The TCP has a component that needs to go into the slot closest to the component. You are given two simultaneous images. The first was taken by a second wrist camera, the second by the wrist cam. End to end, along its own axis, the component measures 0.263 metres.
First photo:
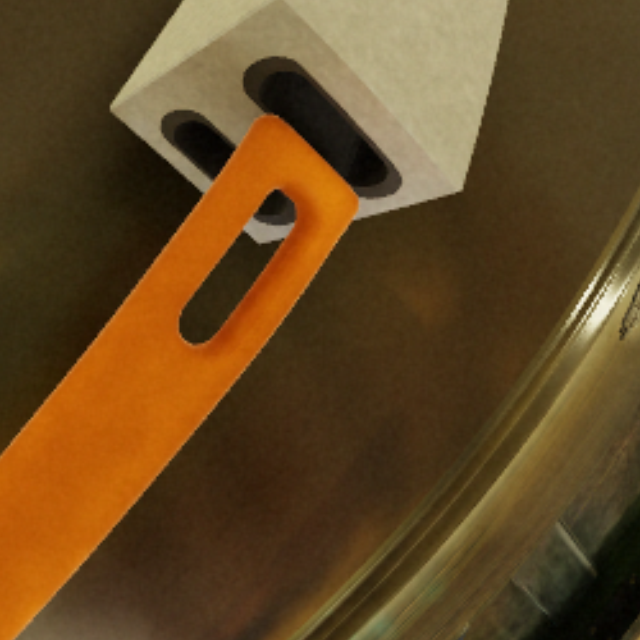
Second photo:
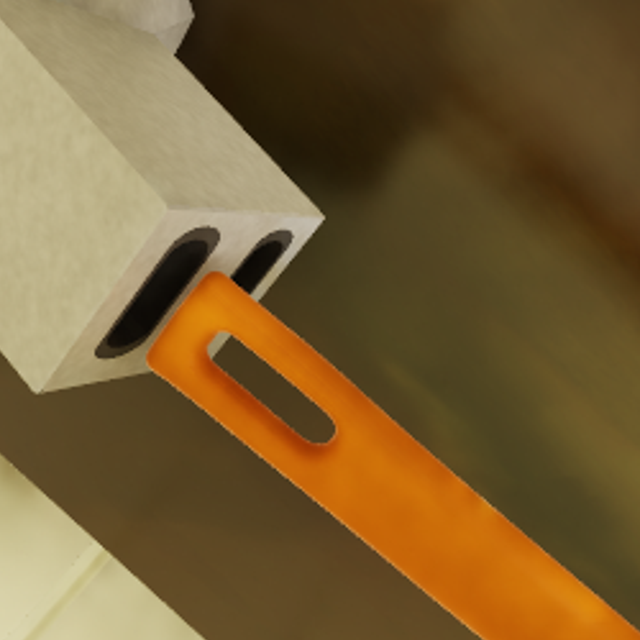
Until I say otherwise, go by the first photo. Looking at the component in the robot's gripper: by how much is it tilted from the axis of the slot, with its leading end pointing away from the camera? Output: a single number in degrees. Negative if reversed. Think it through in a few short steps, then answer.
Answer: If it were straight, the component would be seen about 53° from end-on
It's seen about 69° from end-on
Its tail end leans 69 - 53 = 16° farther from the camera, so its leading end points closer to the camera
Final answer: -16
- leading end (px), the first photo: (316, 154)
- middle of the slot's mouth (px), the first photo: (324, 132)
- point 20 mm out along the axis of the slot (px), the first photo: (274, 236)
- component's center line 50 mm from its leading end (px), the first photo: (110, 436)
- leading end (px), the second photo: (175, 312)
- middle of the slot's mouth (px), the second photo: (157, 295)
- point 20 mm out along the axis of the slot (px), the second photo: (234, 383)
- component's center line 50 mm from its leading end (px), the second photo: (404, 506)
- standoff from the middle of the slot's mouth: 4.3 mm
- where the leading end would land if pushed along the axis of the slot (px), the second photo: (158, 293)
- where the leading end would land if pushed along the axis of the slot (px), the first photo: (326, 133)
